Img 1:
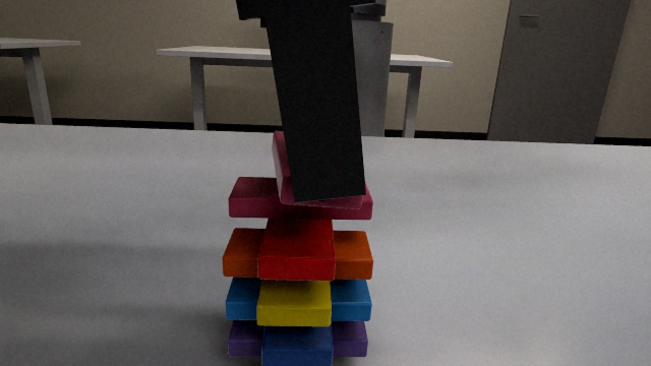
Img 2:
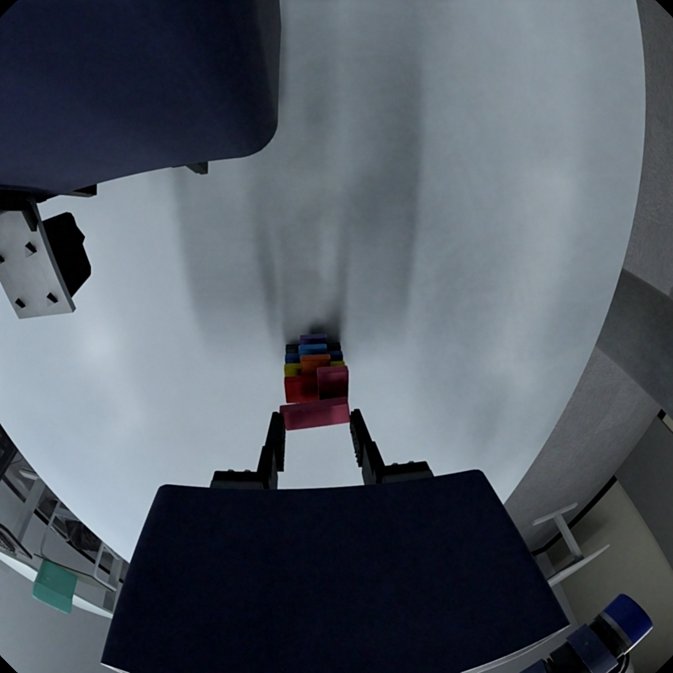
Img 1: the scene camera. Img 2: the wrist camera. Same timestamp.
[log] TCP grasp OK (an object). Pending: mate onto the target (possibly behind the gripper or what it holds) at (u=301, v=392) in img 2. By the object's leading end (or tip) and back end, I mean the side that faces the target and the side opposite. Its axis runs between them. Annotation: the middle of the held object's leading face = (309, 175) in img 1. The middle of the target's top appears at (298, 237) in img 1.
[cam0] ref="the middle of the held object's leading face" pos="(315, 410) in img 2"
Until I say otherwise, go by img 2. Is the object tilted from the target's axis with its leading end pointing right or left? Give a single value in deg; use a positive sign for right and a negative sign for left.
1
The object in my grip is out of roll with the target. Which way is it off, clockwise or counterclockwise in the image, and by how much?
Counterclockwise, by 9°.
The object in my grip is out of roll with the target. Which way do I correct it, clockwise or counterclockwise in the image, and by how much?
Clockwise, by 9°.
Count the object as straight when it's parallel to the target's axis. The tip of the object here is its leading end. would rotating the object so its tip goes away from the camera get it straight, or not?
yes
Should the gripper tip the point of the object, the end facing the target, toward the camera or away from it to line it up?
Away from it
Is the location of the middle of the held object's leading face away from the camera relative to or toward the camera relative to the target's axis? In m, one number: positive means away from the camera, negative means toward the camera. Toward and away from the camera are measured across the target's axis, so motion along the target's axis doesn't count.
0.003
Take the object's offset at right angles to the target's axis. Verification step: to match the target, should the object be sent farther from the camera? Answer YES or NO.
NO
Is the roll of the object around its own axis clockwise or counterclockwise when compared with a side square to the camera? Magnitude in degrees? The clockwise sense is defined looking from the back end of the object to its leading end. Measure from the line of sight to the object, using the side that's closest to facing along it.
Counterclockwise, 7 degrees
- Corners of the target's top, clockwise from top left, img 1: (266, 218), (333, 220), (336, 259), (256, 257)
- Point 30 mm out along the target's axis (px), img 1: (300, 129)
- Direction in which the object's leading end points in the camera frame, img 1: [-0.15, 0.93, 0.34]
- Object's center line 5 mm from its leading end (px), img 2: (315, 416)
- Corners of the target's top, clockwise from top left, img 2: (283, 382), (318, 380), (319, 402), (285, 404)
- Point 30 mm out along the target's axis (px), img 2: (303, 425)
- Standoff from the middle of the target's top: 0.015 m
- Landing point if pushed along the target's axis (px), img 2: (314, 394)
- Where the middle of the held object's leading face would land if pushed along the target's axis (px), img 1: (308, 224)
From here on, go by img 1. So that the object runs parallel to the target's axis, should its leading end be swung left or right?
Right
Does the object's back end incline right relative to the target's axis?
Yes
